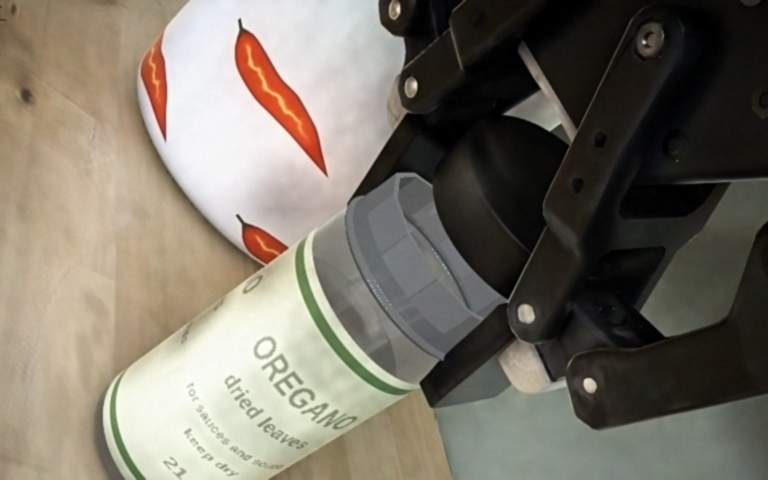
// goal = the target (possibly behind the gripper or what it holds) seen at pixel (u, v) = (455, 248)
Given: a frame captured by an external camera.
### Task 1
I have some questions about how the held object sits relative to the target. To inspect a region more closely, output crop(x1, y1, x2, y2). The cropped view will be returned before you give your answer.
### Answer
crop(240, 30, 610, 400)
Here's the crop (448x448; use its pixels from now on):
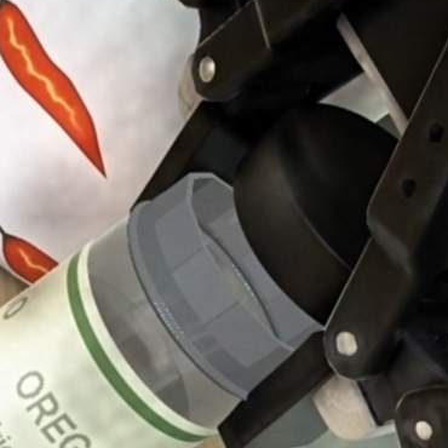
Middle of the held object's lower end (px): (336, 241)
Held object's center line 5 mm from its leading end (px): (352, 226)
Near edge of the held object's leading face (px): (279, 289)
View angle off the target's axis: 72°
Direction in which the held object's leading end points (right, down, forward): [-0.53, 0.58, 0.62]
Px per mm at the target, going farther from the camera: 1.6
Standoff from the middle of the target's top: 12 mm
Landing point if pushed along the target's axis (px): (287, 275)
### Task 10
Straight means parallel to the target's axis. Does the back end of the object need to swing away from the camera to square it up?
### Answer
Yes
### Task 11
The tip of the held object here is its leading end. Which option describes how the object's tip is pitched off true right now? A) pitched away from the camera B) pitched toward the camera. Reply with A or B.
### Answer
A
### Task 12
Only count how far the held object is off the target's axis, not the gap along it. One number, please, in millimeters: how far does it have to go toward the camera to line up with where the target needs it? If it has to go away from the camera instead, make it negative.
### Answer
+10 mm
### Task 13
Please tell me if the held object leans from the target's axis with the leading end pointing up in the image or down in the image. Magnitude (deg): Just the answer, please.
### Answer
7° down
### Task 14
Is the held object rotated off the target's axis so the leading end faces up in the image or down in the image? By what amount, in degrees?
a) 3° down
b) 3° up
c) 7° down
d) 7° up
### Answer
c
